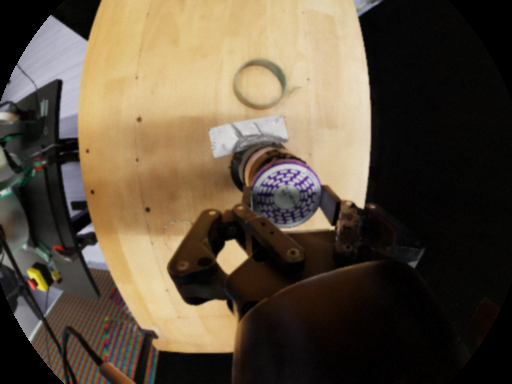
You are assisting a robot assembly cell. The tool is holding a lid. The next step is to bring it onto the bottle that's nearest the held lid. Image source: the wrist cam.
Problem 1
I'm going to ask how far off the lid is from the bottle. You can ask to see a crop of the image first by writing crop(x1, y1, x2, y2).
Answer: crop(220, 140, 340, 260)
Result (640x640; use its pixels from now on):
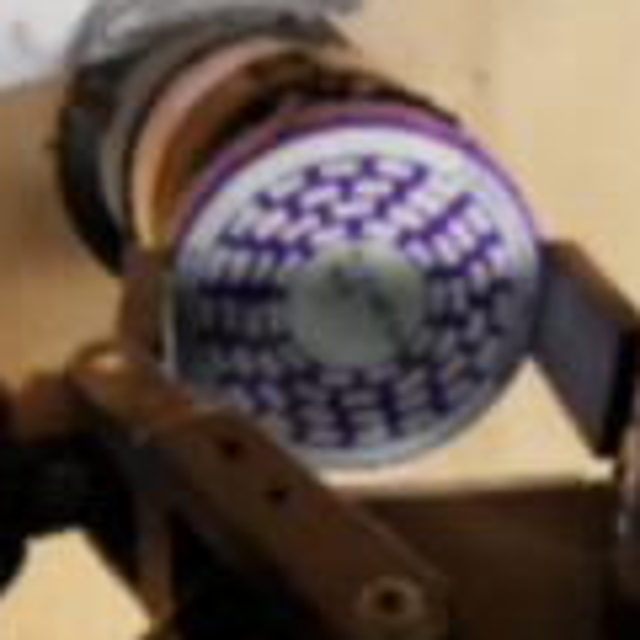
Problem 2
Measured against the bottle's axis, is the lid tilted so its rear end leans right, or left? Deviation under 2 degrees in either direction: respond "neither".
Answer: Left
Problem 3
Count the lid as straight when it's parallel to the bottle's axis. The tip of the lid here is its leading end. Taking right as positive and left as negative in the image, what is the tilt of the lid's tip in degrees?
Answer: 8°
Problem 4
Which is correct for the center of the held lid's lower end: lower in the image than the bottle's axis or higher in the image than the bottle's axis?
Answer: Lower
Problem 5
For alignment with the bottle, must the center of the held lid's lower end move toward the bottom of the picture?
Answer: No
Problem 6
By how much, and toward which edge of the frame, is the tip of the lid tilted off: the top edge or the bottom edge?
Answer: 9° toward the top edge
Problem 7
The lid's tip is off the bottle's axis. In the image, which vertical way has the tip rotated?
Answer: Up
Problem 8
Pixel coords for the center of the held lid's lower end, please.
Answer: (349, 288)
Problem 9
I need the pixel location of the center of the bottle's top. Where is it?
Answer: (365, 249)
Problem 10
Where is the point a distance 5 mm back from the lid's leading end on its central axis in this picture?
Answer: (354, 301)
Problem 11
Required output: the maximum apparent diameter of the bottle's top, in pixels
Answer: 318
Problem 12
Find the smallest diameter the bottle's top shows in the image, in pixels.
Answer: 289
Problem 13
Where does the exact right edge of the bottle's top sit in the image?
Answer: (509, 243)
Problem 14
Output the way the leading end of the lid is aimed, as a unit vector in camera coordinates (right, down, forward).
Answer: [-0.02, -0.41, 0.91]
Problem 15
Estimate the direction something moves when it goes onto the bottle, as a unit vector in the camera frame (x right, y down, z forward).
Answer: [-0.16, -0.26, 0.95]
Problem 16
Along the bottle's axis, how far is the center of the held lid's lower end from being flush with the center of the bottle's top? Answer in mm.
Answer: 13.2 mm
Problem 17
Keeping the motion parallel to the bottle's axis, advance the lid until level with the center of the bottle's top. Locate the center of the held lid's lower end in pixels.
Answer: (327, 269)
